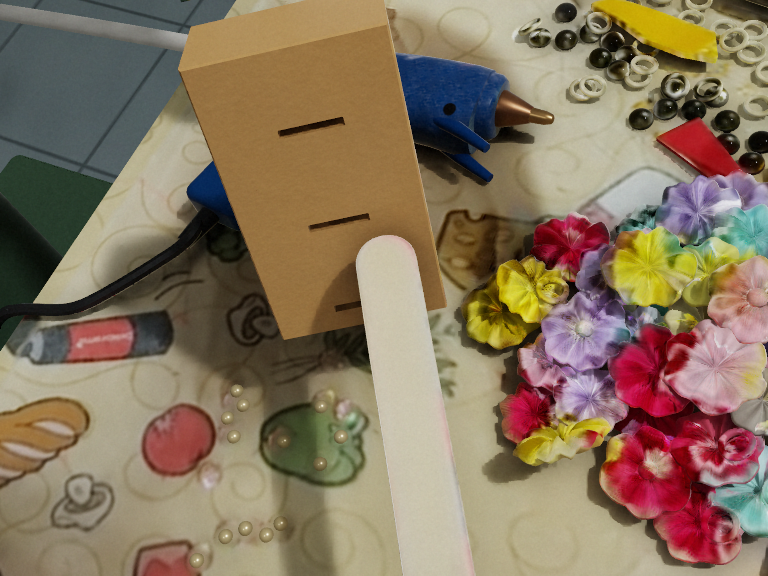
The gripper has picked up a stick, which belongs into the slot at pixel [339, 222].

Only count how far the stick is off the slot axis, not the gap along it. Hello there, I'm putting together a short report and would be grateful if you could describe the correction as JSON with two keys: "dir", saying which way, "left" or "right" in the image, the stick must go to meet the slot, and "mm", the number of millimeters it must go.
{"dir": "left", "mm": 10}
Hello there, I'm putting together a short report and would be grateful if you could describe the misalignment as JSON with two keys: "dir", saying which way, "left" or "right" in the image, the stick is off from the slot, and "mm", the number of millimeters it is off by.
{"dir": "right", "mm": 10}
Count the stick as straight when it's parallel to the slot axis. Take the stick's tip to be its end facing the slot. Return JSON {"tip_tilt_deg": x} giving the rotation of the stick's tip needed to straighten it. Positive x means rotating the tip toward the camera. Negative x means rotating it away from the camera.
{"tip_tilt_deg": -26}
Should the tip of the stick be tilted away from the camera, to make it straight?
Yes
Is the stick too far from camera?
Yes
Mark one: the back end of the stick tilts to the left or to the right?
right
